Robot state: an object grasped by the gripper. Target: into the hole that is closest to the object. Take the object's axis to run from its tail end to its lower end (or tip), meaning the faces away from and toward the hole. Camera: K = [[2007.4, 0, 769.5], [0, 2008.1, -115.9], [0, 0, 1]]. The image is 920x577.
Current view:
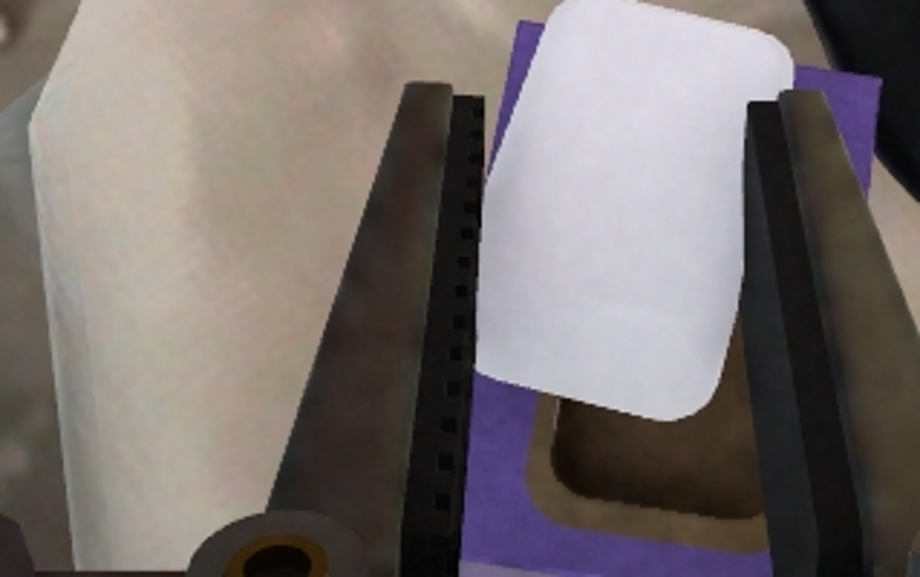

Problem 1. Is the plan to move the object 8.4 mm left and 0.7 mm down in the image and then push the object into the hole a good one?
Not yet. That move goes the wrong way. Swing the object's tail end 15° down in the image, pivoting on its lower end. Roll it 6° counterclockwise, as seen from its tail end. Shift the object 8.4 mm right and 0.7 mm down in the image. Then push it straight in.
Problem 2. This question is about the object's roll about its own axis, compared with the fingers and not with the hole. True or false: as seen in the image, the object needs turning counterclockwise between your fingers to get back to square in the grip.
True
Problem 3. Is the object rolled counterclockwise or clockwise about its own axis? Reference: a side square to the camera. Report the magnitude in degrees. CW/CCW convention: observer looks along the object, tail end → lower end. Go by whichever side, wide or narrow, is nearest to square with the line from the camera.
10° clockwise
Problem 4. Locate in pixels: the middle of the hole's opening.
[686, 331]
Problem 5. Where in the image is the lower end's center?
[625, 238]
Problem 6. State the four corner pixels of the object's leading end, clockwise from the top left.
[562, 63], [782, 116], [698, 437], [449, 374]
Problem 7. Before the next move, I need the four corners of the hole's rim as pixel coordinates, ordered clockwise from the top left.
[602, 150], [819, 185], [776, 527], [541, 491]
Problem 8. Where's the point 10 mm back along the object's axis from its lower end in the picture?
[631, 184]
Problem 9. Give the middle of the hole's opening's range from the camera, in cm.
24.2 cm
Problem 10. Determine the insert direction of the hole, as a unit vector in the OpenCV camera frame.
[-0.10, 0.45, 0.89]
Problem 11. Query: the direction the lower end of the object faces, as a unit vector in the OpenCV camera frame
[-0.11, 0.66, 0.74]
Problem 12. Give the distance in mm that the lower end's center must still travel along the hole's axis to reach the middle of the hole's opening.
Hard to tell when looking along the axis: roughly 19 to 44 mm. A side view would help.
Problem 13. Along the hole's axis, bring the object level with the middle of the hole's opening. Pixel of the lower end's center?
[614, 323]
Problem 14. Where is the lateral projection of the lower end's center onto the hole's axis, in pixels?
[707, 247]
